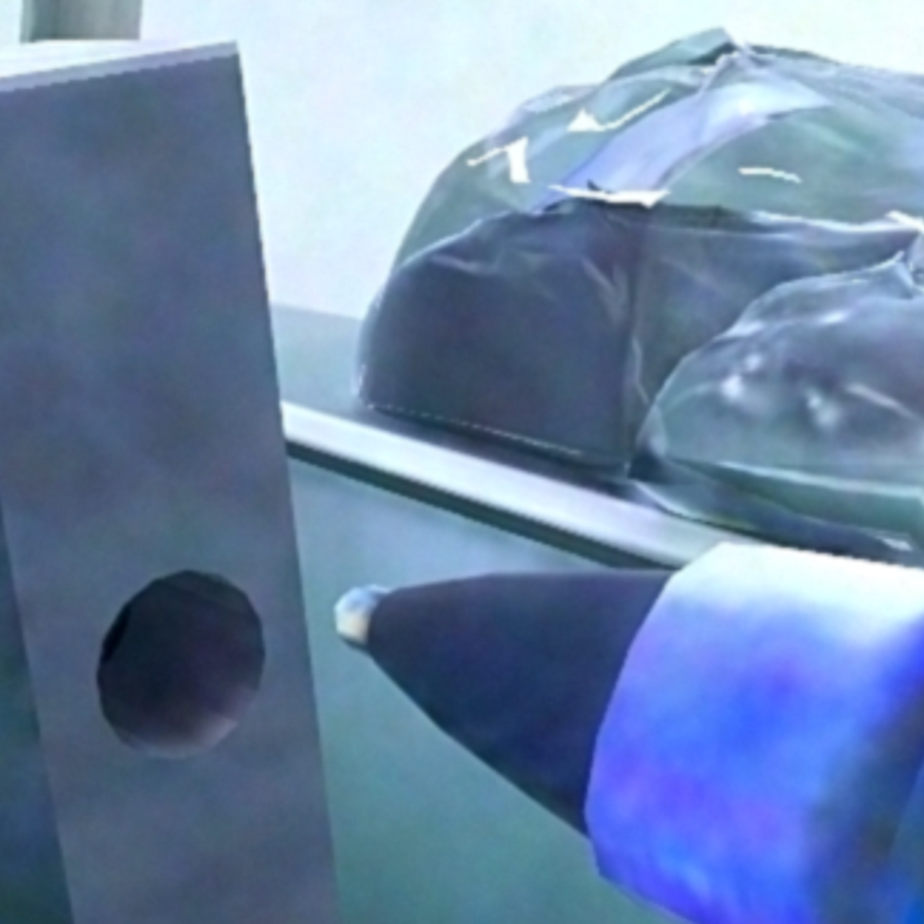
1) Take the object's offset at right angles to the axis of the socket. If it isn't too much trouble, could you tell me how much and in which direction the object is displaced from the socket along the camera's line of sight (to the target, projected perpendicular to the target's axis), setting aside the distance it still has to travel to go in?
3.6 mm toward the camera
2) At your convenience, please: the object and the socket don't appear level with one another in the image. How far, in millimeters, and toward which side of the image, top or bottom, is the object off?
Toward the top, 7.9 mm
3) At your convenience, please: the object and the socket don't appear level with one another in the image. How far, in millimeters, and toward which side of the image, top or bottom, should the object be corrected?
Toward the bottom, 7.9 mm
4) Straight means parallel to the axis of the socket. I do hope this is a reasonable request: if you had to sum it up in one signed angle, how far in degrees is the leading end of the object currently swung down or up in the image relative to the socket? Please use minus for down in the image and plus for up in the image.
-2°
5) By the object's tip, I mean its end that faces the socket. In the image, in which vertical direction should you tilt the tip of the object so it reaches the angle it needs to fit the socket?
Up
